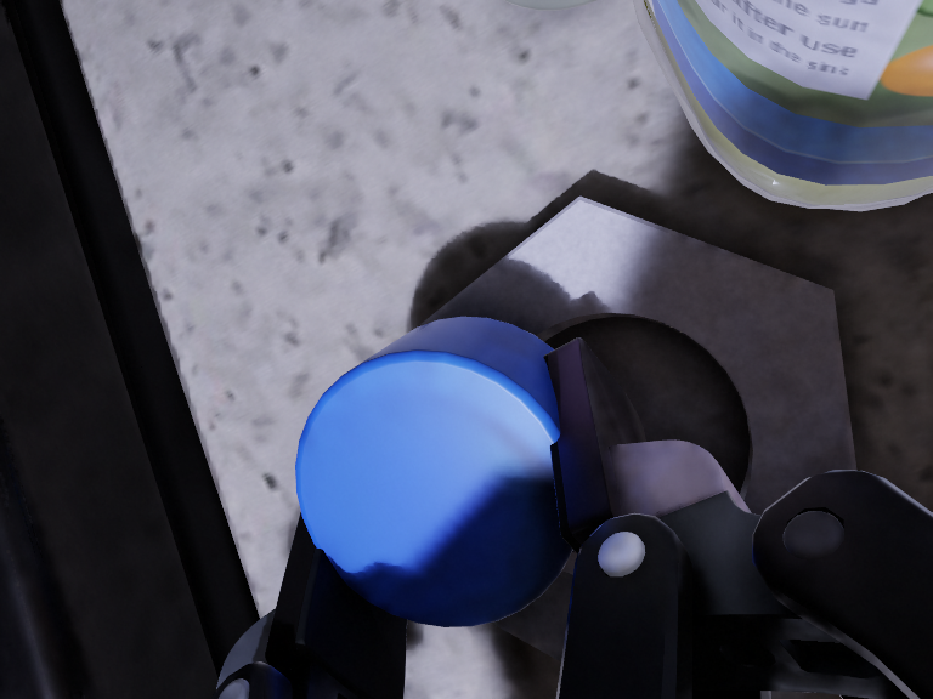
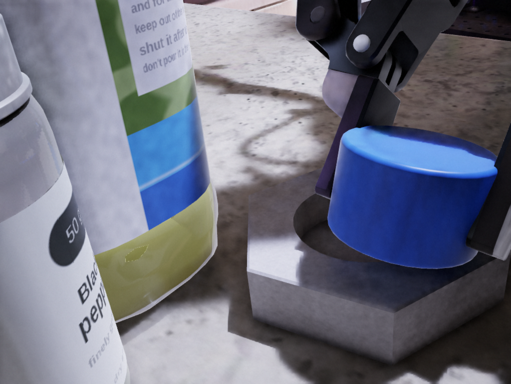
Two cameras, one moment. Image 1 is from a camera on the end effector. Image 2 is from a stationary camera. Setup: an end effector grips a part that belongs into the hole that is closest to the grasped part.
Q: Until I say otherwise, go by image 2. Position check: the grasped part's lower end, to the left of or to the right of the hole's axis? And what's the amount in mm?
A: 10.6 mm right

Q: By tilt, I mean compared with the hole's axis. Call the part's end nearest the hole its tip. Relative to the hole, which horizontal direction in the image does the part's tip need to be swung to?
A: Right

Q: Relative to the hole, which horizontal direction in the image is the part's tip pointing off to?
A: Left

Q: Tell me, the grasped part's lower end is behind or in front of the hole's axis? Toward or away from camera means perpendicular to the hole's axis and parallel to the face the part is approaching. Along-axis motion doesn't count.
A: in front

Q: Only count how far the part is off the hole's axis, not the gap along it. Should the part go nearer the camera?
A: No

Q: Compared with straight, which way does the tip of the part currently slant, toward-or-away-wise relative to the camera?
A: Toward the camera

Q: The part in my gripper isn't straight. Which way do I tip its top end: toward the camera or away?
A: Toward the camera.
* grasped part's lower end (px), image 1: (475, 435)
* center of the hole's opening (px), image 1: (608, 447)
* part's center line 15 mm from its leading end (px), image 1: (452, 467)
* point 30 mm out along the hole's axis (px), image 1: (578, 472)
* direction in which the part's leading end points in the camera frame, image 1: [0.25, -0.23, 0.94]
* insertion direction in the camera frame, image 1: [0.31, 0.01, 0.95]
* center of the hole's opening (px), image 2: (364, 218)
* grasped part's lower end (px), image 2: (400, 233)
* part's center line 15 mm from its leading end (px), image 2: (410, 184)
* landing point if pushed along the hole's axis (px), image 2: (399, 254)
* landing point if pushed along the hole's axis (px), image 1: (487, 431)

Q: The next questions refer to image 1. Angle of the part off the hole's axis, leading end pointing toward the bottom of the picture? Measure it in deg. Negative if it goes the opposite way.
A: -14

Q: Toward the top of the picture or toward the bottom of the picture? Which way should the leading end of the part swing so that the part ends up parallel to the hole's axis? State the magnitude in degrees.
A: 14° down
